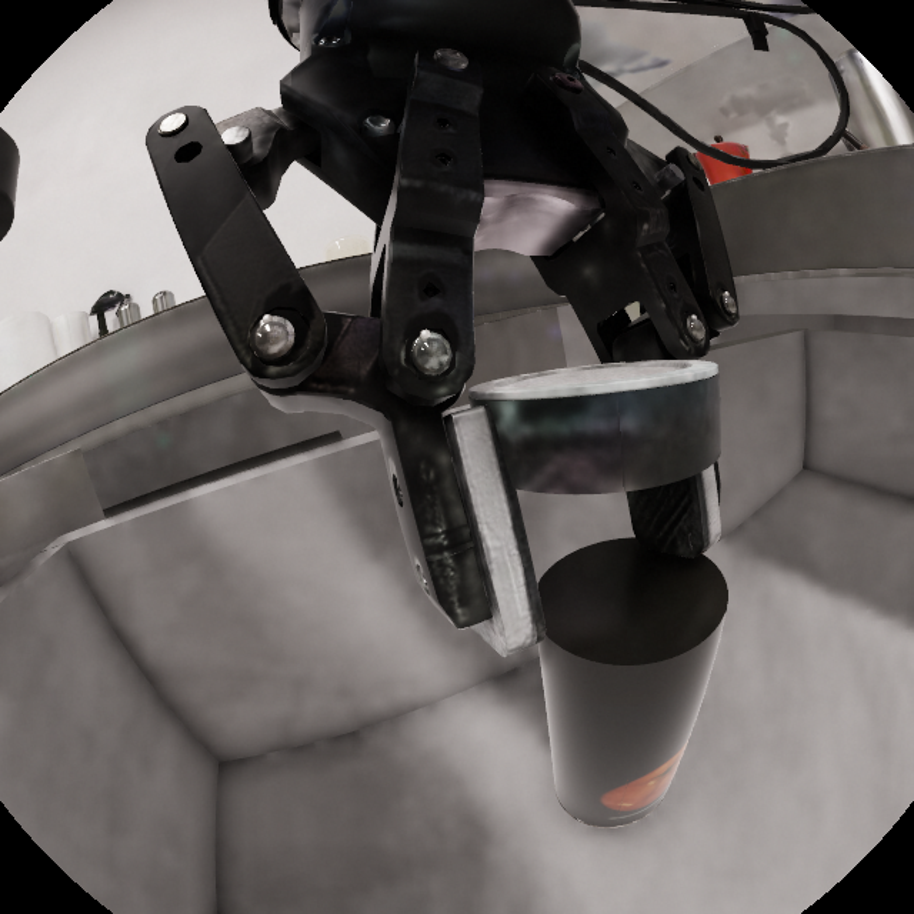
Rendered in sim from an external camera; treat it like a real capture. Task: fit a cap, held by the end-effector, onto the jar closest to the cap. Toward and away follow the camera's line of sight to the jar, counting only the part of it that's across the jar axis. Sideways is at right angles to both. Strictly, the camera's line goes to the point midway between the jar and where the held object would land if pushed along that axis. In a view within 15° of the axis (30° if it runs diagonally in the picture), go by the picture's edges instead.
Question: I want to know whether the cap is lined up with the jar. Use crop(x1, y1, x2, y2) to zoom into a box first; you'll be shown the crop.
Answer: crop(370, 240, 900, 770)
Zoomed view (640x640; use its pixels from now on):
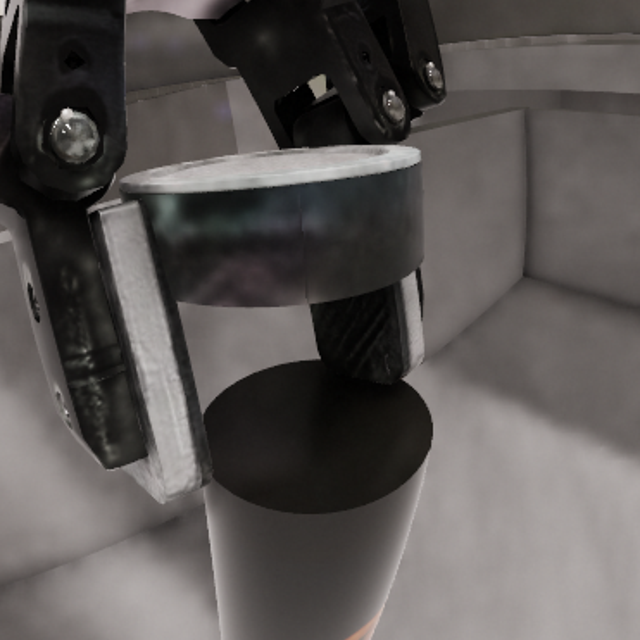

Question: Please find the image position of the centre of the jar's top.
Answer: [315, 421]

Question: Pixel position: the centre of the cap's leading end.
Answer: [277, 252]

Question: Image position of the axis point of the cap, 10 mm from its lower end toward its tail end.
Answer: [270, 180]

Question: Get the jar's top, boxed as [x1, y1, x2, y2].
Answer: [197, 359, 431, 512]

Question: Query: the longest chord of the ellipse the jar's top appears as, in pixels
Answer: 235 px

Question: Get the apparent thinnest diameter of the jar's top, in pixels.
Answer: 152 px

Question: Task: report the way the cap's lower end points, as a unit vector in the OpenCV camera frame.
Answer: [0.17, 0.96, 0.23]

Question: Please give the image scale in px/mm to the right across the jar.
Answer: 5.9

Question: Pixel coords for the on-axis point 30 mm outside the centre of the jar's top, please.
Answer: [310, 249]

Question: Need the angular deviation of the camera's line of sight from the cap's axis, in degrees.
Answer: 75 degrees

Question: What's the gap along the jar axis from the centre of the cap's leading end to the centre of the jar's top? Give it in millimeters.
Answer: 30.3 mm

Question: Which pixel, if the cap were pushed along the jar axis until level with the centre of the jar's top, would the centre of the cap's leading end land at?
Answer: [287, 427]

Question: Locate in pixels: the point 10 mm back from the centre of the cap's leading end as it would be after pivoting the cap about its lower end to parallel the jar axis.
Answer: [269, 181]

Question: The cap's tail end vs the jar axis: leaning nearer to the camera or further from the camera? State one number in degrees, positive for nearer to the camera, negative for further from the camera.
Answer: -4

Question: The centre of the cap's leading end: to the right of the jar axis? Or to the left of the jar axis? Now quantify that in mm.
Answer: Left, 4.6 mm

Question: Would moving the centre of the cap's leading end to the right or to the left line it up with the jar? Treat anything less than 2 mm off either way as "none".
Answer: Right
